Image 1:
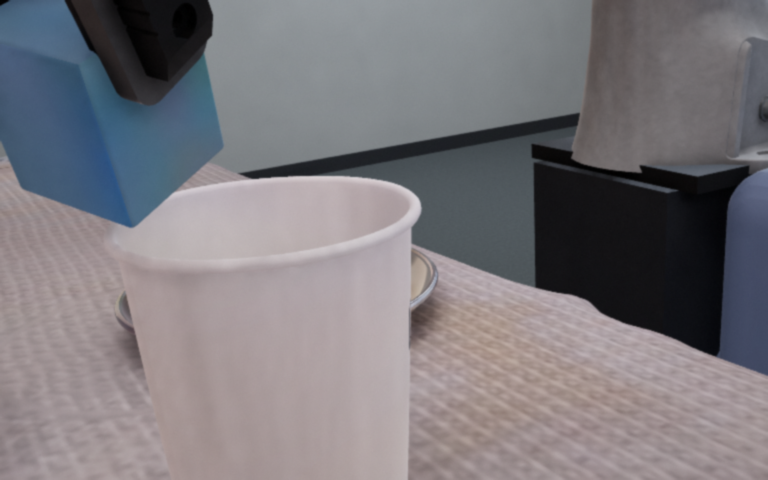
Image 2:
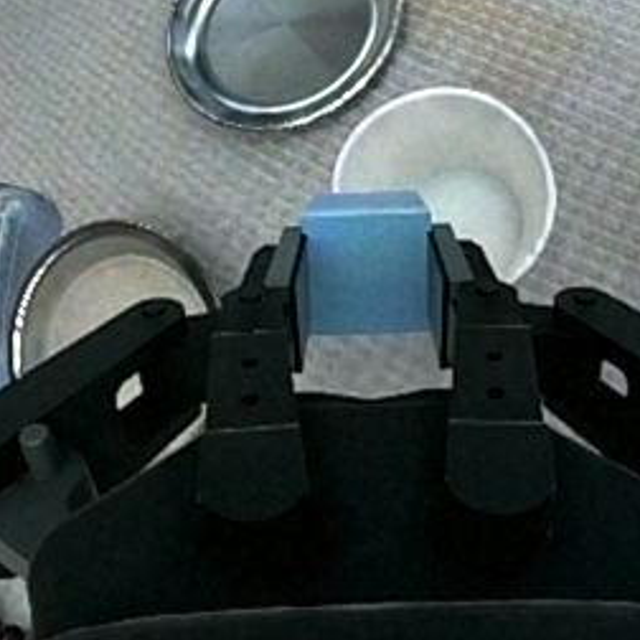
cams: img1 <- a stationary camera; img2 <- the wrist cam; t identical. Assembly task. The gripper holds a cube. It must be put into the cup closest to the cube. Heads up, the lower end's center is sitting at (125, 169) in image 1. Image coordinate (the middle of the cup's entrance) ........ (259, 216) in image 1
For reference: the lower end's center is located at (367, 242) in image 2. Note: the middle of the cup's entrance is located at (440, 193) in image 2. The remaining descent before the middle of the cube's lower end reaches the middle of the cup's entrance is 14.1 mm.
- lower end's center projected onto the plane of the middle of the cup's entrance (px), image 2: (376, 248)
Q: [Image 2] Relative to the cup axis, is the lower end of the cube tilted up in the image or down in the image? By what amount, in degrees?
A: 21° up
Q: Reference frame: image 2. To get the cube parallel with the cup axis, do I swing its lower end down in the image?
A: yes
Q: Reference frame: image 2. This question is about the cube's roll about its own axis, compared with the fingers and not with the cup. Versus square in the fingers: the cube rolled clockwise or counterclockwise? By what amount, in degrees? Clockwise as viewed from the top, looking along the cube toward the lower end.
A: 1° counterclockwise
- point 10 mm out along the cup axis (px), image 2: (436, 186)
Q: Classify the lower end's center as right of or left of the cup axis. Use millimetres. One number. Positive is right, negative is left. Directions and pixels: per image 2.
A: -21.8
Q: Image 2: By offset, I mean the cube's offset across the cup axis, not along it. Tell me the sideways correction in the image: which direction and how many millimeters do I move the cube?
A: Right, 21.8 mm
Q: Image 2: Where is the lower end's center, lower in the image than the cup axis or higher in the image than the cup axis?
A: lower
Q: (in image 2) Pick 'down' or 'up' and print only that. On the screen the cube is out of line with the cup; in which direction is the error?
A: down
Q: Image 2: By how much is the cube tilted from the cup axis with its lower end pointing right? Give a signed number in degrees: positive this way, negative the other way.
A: -13
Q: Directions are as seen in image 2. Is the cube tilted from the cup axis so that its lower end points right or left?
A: left
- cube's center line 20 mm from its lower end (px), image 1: (101, 91)
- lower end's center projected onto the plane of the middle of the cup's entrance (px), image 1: (135, 229)
